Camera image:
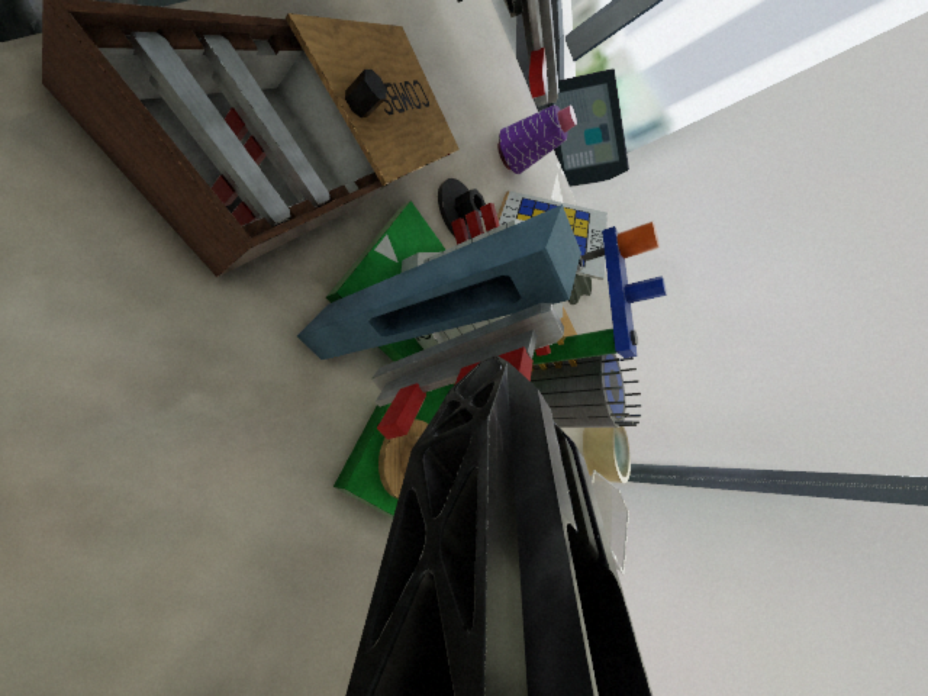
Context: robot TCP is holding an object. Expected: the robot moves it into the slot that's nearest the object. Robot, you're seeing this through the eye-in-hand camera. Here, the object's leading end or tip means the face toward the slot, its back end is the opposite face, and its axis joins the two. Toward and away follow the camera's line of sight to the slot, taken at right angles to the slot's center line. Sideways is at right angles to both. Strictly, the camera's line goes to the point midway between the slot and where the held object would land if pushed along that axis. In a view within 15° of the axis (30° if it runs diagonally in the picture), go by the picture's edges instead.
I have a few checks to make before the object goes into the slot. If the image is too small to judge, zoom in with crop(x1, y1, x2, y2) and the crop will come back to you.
crop(250, 110, 660, 520)
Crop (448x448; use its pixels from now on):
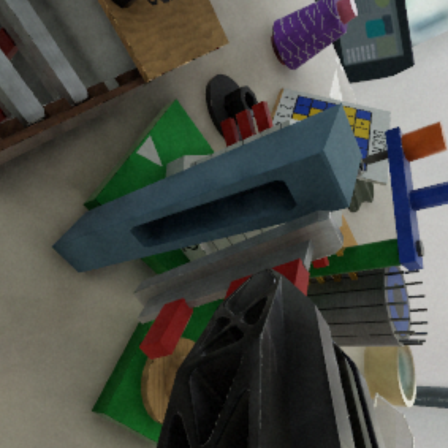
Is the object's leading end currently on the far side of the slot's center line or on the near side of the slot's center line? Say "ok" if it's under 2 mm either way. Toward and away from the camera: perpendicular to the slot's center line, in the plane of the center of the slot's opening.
Near side
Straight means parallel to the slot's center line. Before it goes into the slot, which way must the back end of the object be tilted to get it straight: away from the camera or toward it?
The back end must be tilted 11.5° away from the camera.
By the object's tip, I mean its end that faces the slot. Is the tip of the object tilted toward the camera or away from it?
away
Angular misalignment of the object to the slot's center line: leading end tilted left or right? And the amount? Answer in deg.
Left, 0.9 degrees
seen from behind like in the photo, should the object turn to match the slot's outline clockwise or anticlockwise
clockwise
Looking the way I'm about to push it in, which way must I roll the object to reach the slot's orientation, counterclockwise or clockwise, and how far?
Clockwise, 3.2°.
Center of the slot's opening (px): [200, 219]
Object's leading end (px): [226, 263]
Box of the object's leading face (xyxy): [137, 205, 345, 303]
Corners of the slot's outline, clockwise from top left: [127, 228], [282, 177], [298, 207], [145, 248]
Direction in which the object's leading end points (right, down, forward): [0.25, -0.59, 0.77]
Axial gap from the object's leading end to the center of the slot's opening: 19 mm
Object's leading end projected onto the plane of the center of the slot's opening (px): [244, 228]
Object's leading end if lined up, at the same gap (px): [179, 252]
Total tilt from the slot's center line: 11.5 degrees
